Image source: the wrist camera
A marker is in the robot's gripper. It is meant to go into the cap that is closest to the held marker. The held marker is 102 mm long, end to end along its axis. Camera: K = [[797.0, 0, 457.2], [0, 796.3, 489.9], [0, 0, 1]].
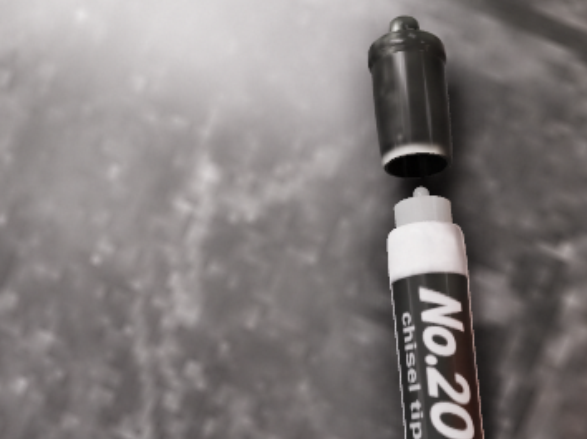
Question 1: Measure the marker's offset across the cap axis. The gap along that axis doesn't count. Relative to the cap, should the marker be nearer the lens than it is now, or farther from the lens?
Nearer
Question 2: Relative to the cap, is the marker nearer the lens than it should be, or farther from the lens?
Farther
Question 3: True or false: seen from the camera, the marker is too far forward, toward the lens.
False
